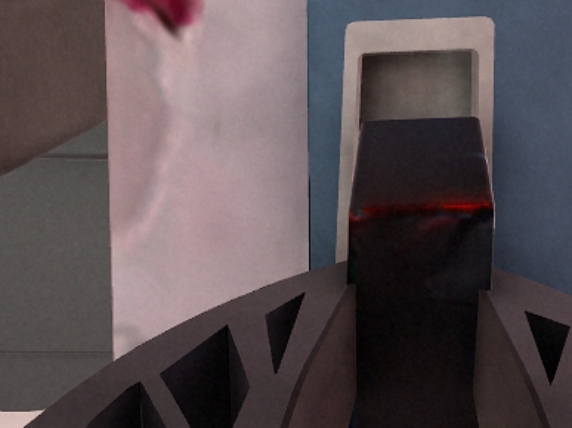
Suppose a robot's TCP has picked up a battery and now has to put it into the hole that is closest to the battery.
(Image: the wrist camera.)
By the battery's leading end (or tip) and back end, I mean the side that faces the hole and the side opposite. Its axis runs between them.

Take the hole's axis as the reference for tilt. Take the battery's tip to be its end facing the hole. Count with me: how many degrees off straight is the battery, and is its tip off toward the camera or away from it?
14 degrees, toward the camera.
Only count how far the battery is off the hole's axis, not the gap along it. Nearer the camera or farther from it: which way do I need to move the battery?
Nearer the camera.
